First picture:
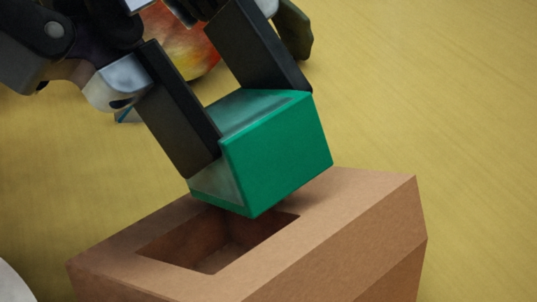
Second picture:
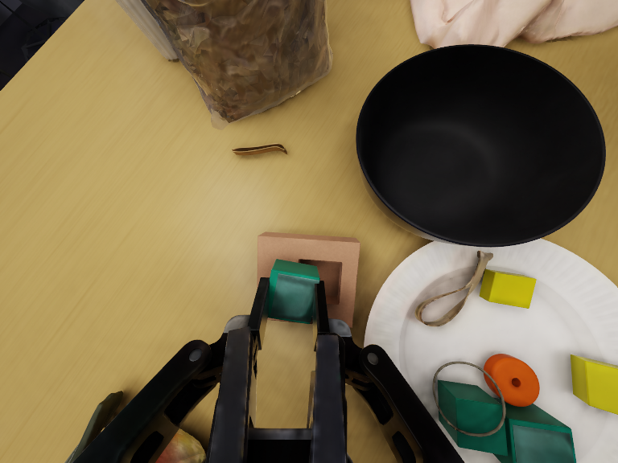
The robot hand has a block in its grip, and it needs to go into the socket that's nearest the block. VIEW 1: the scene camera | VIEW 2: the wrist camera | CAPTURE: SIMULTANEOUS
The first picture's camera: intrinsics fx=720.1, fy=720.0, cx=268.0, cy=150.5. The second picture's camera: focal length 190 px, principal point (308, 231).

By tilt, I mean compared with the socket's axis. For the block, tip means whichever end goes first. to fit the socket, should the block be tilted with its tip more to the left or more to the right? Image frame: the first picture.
left

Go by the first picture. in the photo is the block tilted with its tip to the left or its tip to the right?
right

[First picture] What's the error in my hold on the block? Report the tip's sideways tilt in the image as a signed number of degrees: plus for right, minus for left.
5°

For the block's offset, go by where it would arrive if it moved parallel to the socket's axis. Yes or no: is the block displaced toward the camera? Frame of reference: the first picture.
No

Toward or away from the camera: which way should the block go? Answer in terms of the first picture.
Toward the camera

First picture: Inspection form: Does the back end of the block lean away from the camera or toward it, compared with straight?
The back end leans 4° toward the camera.

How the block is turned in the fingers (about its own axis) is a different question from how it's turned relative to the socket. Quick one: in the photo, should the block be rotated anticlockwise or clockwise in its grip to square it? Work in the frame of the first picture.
It should be rotated anticlockwise in its grip.

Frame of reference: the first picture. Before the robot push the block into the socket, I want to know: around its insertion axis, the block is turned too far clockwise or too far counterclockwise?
Too far clockwise

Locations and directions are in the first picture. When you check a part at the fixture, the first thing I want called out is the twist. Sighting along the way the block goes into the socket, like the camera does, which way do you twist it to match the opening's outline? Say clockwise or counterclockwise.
counterclockwise

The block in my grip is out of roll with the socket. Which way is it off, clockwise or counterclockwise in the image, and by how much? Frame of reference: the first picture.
Clockwise, by 9°.

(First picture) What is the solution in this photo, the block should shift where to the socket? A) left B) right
A

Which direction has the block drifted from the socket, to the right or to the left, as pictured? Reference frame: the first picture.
It has drifted to the right.
